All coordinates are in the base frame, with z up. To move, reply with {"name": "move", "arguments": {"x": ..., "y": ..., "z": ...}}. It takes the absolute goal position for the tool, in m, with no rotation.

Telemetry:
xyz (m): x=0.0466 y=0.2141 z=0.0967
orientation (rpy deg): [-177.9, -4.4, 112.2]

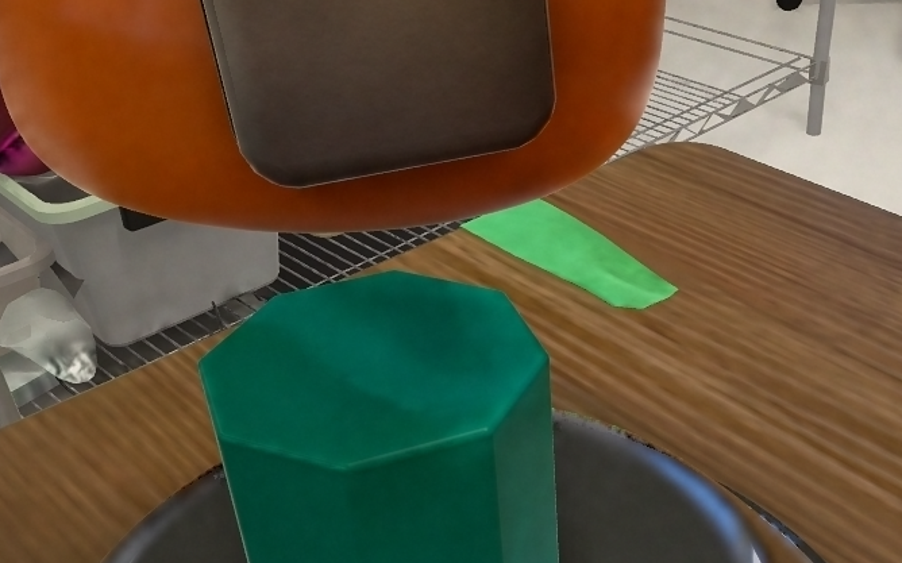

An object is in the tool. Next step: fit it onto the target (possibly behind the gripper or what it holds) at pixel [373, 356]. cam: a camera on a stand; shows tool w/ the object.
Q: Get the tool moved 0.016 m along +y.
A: {"name": "move", "arguments": {"x": 0.0466, "y": 0.2301, "z": 0.0967}}
